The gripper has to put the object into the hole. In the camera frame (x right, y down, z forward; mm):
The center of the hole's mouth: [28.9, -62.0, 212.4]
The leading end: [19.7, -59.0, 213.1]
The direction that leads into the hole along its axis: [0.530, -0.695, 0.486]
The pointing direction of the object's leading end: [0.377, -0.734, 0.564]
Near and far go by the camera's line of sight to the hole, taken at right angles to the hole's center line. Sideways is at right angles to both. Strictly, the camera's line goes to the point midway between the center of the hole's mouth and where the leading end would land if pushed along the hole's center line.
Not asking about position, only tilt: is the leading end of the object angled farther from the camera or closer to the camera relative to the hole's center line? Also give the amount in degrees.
Farther, 6.6 degrees
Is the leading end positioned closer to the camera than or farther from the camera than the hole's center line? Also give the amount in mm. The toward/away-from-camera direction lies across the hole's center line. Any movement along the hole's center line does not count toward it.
Farther, 5.1 mm
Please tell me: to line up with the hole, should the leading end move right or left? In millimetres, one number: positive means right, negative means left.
5.0
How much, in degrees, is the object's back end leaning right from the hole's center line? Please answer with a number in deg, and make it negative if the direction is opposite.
7.7
